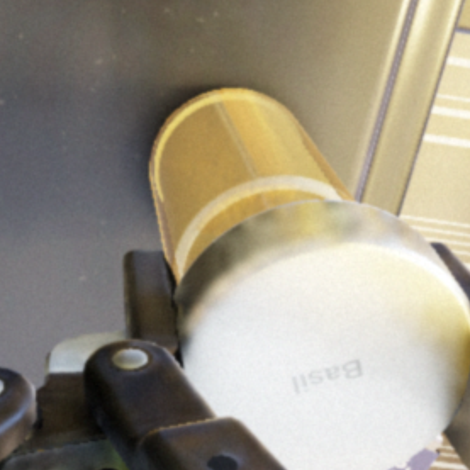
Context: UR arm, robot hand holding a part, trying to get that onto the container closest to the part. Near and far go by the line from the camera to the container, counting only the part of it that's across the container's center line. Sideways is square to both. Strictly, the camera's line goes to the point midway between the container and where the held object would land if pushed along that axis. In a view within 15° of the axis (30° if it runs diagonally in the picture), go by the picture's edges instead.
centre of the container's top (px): (277, 278)
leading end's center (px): (307, 325)
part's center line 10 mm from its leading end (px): (321, 362)
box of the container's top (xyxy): [176, 183, 379, 366]
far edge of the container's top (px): (313, 358)
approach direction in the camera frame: [-0.01, -0.41, 0.91]
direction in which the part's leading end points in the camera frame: [-0.01, -0.48, 0.88]
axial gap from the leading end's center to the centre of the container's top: 45 mm
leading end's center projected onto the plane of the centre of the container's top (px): (258, 217)
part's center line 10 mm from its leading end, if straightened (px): (322, 358)
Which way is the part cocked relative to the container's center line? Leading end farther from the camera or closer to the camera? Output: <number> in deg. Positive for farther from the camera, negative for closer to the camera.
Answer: -4
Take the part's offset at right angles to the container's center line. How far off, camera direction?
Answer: 14 mm too close to the camera.
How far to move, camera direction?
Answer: 14 mm away from the camera.
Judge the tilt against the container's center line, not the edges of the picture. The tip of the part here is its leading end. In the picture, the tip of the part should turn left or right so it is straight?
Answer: left
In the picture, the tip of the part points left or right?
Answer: right
